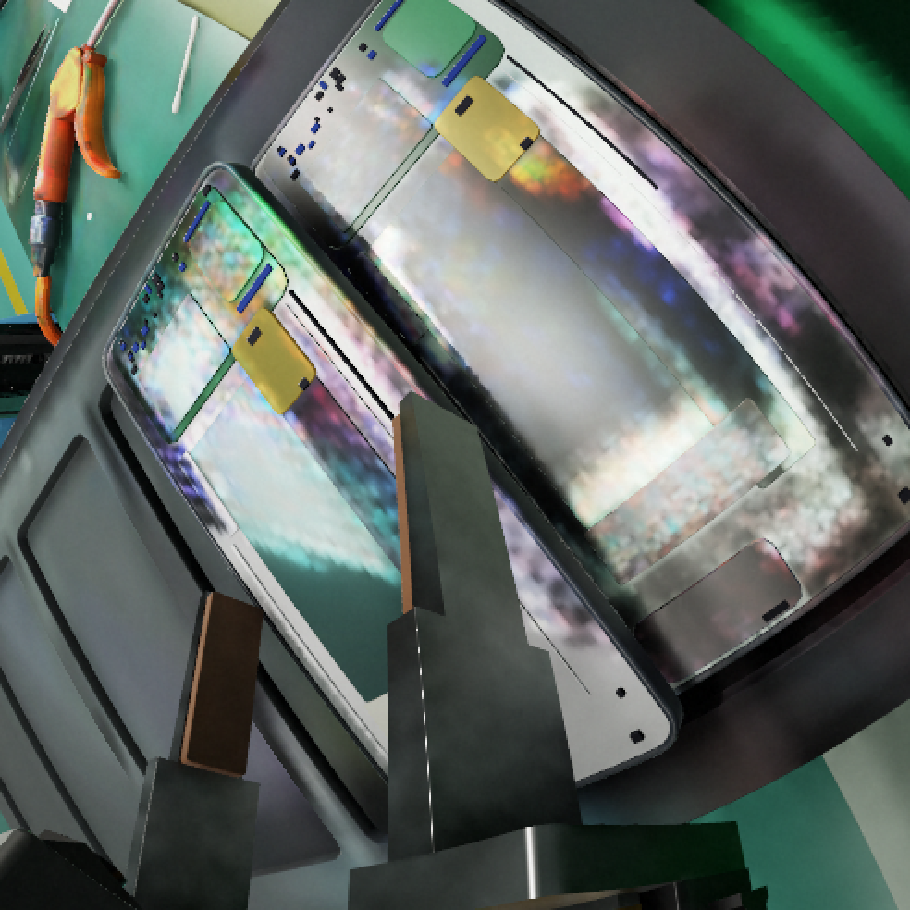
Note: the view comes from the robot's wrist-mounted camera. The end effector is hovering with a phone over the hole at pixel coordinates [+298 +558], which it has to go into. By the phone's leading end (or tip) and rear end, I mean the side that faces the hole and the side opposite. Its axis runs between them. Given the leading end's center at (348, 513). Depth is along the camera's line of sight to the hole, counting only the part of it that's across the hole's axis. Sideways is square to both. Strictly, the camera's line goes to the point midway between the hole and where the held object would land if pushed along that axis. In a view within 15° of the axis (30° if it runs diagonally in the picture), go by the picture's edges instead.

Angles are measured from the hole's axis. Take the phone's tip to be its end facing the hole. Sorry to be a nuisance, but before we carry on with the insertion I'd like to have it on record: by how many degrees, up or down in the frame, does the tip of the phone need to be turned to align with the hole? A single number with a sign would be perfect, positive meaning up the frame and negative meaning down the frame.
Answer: -4.1°
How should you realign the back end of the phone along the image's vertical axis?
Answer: Tilt it up
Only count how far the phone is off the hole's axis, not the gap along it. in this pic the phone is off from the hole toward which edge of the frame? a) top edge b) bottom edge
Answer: a
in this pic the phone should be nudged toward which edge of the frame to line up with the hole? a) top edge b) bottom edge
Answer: b
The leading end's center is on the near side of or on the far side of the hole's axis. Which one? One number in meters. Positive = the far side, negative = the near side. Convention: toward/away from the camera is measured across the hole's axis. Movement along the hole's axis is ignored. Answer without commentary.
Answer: -0.028
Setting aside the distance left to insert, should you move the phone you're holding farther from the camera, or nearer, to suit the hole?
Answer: Farther
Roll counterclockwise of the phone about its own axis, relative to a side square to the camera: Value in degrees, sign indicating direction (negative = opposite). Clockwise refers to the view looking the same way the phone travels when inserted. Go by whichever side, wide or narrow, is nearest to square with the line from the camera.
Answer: +9.5
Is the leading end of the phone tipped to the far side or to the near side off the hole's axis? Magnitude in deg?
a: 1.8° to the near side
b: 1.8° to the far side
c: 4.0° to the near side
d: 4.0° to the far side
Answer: c
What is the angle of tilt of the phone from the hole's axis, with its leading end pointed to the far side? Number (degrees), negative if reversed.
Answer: -4.0
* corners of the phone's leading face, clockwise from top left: (236, 150), (698, 719), (440, 820), (114, 358)
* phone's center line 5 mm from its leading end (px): (336, 520)
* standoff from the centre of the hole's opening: 0.009 m
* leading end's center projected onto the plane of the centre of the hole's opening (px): (369, 504)
